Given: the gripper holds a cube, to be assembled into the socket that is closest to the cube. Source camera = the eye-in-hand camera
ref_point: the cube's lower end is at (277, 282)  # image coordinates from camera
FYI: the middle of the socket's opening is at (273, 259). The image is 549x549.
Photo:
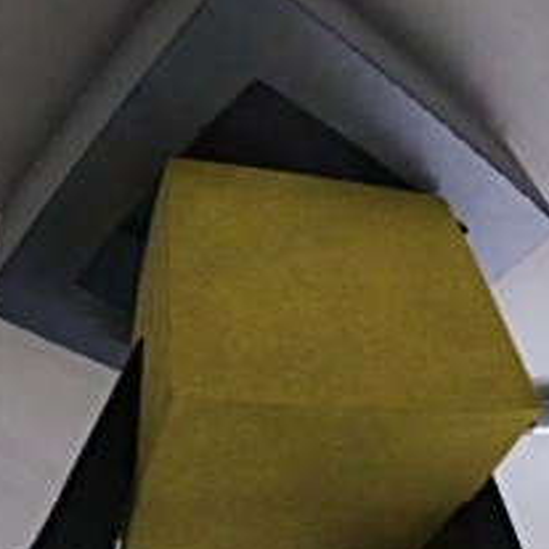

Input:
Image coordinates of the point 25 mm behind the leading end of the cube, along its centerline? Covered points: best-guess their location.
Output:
(290, 366)
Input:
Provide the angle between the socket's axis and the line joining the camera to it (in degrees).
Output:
42
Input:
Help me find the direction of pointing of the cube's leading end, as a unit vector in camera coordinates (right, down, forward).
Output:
[-0.06, -0.60, 0.80]
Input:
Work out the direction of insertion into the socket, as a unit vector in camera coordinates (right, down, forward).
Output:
[-0.08, -0.60, 0.79]
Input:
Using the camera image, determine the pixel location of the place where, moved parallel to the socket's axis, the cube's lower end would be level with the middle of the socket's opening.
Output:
(277, 280)
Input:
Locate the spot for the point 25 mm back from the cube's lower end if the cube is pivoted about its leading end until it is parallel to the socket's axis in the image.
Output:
(292, 366)
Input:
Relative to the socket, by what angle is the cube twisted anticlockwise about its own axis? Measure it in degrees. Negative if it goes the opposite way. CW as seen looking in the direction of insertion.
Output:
26
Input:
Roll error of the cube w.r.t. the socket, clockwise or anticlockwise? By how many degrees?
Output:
26 deg anticlockwise
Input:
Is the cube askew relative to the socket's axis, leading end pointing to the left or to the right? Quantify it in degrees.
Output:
1 deg right
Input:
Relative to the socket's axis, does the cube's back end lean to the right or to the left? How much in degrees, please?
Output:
1 deg left
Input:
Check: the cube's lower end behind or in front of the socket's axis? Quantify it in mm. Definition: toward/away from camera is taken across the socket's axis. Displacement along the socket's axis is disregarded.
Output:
6.8 mm behind
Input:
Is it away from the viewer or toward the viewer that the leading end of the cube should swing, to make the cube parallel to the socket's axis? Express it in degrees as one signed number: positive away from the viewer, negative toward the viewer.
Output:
0
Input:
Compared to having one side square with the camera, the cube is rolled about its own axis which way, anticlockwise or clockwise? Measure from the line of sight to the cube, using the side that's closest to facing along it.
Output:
Clockwise
